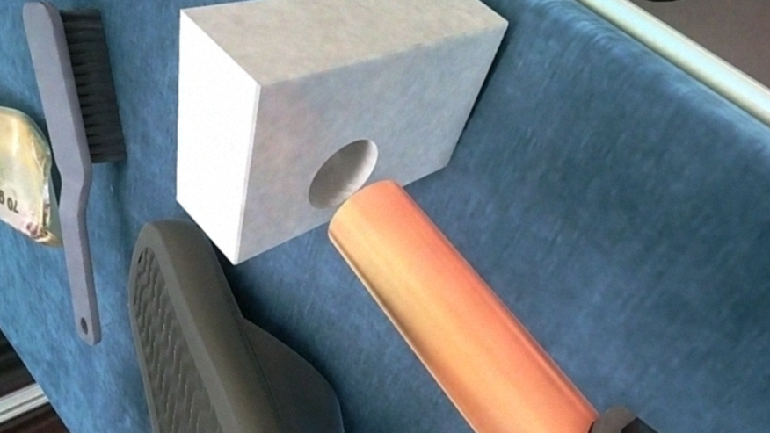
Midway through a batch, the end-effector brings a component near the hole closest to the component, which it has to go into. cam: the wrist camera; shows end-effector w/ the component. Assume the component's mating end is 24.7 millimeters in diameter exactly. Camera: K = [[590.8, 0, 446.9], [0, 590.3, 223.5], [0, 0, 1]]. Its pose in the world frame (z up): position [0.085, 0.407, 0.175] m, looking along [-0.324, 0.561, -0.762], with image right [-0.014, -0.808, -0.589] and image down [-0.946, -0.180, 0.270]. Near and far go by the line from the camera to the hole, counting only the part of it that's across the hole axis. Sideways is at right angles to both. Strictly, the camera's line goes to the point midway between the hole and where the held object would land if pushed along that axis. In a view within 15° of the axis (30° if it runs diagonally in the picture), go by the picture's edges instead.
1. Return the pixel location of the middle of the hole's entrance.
(344, 175)
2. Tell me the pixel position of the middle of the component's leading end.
(364, 211)
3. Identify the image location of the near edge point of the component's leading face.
(349, 196)
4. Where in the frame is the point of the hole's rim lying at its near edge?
(328, 159)
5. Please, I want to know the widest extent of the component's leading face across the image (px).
88
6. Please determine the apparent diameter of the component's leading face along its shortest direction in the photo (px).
40
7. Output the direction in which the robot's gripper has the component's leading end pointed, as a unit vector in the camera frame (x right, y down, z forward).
[-0.61, -0.70, 0.36]
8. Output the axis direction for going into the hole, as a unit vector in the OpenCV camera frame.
[-0.70, -0.65, 0.31]
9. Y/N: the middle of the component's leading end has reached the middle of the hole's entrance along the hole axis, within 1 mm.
no
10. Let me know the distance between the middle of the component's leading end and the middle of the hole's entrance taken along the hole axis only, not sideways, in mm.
14
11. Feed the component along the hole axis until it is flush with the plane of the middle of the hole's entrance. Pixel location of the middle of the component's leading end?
(332, 179)
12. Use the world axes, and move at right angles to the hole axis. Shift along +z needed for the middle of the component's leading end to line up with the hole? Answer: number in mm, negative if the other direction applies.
-4
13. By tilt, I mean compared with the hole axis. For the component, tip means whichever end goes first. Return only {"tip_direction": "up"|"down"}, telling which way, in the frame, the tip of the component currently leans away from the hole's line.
{"tip_direction": "up"}
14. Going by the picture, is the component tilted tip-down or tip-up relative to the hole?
tip-up
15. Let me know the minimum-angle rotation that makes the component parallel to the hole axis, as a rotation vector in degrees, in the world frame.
[5, -3, 3]
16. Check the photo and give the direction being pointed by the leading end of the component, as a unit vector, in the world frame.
[0.56, 0.82, -0.10]
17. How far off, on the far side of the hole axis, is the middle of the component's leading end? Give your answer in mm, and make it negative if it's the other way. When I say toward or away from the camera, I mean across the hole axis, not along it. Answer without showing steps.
-3
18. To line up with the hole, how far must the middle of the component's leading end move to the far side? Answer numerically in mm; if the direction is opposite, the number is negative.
3
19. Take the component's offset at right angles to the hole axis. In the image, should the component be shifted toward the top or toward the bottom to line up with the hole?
Toward the top
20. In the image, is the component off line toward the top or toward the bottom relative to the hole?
Toward the bottom
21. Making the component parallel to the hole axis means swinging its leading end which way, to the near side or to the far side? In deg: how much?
2° to the near side
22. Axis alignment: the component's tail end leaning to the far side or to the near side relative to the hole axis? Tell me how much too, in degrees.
2° to the near side
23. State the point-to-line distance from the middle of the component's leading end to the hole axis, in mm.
5
